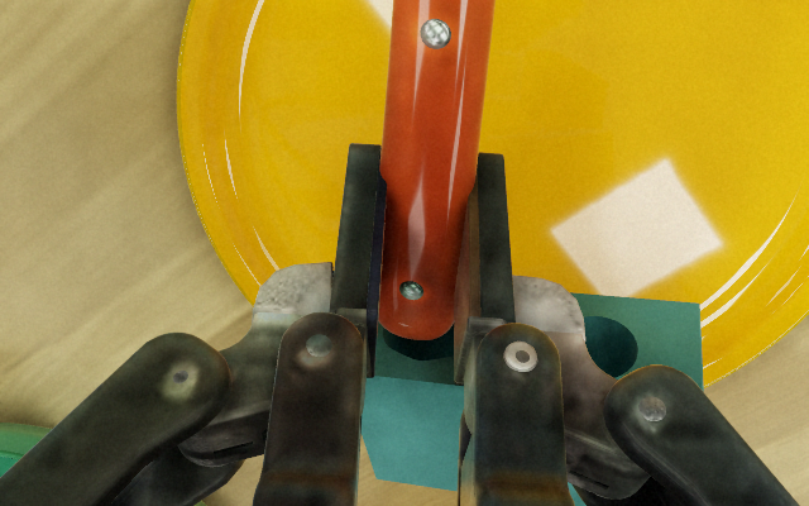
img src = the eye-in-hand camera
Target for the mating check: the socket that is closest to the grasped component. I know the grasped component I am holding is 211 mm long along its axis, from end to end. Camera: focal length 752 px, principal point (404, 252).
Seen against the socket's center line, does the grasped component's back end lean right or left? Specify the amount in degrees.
right, 11 degrees
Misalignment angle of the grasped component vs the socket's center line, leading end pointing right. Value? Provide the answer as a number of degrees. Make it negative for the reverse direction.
-11
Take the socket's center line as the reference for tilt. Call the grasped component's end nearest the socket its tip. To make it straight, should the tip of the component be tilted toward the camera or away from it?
The tip should be tilted 5° away from the camera.
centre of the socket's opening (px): (427, 330)
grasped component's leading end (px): (413, 330)
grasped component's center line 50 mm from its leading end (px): (431, 116)
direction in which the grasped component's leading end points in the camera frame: [-0.05, 0.77, 0.63]
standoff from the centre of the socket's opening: 0 mm
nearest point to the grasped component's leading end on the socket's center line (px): (427, 328)
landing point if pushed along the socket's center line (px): (413, 331)
